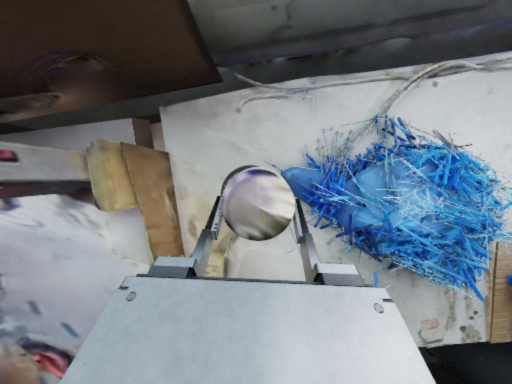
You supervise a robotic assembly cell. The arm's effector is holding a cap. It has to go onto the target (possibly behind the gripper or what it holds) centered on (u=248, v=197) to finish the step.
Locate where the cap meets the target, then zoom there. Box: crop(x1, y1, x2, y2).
crop(190, 130, 330, 270)
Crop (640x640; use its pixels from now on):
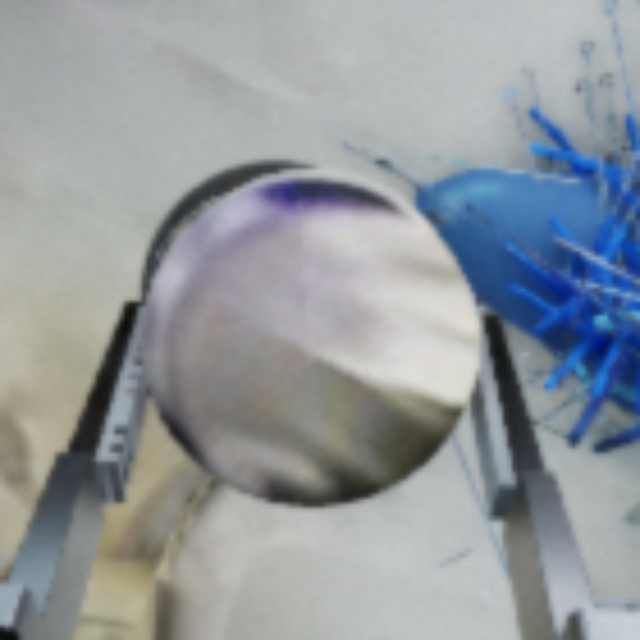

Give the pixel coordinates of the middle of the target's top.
(266, 310)

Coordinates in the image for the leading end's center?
(312, 318)

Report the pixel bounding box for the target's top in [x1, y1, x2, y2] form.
[144, 186, 389, 430]

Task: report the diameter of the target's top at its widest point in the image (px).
253

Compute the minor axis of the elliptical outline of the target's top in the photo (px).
245

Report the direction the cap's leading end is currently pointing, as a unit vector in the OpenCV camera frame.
[0.05, -0.22, 0.97]

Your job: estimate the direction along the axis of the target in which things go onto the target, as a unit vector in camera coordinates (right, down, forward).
[0.03, -0.09, 1.00]

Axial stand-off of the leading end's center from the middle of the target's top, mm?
Hard to tell when looking along the axis: about 0 to 17 mm. A look from the side would help.

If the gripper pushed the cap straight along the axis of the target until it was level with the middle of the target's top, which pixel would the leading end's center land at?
(313, 315)

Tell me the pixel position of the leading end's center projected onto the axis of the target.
(264, 312)

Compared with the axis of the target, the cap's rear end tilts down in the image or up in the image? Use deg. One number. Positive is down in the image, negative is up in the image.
8

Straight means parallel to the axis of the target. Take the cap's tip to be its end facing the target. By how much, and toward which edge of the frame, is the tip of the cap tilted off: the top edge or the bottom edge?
8° toward the top edge
